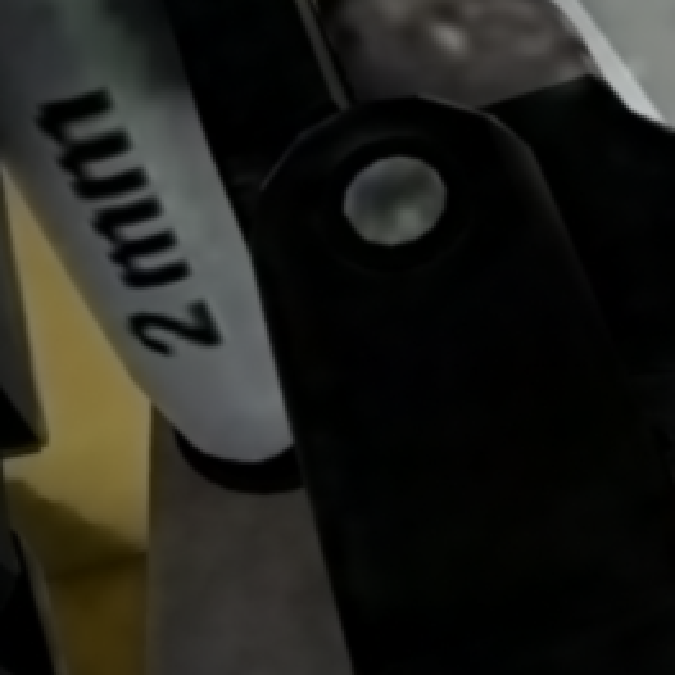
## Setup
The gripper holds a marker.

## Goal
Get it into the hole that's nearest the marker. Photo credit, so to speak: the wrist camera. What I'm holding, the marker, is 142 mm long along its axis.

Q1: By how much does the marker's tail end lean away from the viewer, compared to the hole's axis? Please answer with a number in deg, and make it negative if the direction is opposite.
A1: -6

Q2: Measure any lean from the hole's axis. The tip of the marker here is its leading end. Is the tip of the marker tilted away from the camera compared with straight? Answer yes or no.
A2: yes

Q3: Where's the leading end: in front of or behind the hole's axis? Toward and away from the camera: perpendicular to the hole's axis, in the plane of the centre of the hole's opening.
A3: in front

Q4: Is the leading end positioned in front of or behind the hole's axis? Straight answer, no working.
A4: in front

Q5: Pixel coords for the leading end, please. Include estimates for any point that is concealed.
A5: [256, 422]

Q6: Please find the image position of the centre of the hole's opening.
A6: [273, 408]

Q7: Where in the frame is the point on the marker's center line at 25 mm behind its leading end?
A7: [199, 310]

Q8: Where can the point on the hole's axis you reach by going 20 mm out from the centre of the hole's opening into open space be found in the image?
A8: [235, 313]

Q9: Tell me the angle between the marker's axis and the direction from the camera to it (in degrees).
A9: 29

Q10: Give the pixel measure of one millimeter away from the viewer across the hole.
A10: 6.6

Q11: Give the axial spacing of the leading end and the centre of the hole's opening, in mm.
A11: 11.1

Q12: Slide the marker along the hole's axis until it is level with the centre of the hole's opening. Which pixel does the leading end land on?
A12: [277, 469]

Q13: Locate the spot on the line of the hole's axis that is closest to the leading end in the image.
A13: [253, 358]
